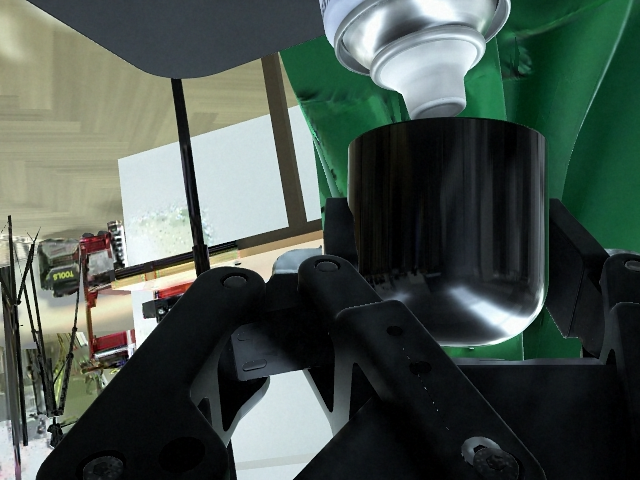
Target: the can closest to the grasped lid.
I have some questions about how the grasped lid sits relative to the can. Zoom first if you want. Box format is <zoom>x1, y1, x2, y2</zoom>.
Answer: <zoom>290, 50, 610, 370</zoom>
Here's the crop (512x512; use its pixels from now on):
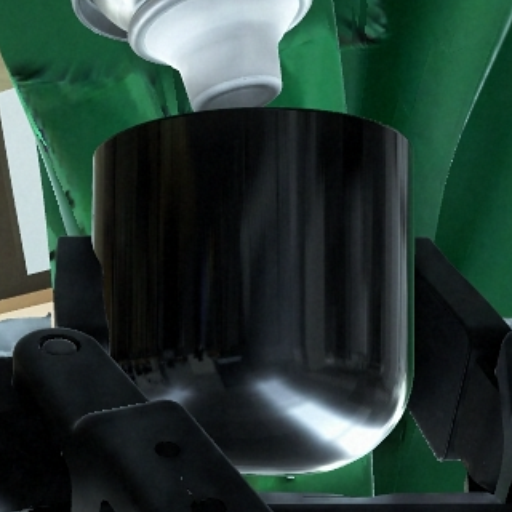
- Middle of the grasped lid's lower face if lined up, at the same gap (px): (250, 158)
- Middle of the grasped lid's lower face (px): (248, 161)
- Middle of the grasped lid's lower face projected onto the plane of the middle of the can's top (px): (235, 105)
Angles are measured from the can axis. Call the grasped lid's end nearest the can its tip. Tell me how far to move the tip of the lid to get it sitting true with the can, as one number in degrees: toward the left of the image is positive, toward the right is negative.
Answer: 12°
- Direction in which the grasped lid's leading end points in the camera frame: [0.04, -0.99, 0.15]
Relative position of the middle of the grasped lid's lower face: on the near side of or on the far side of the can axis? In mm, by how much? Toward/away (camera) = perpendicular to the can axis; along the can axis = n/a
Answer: Far side, 1.6 mm
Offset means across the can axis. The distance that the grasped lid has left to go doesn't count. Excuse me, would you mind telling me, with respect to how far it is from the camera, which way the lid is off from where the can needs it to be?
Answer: Too far from the camera
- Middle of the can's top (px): (237, 102)
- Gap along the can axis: 10.3 mm
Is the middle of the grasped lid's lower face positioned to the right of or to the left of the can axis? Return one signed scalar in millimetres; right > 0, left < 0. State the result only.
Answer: -0.4
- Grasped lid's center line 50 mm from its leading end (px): (245, 455)
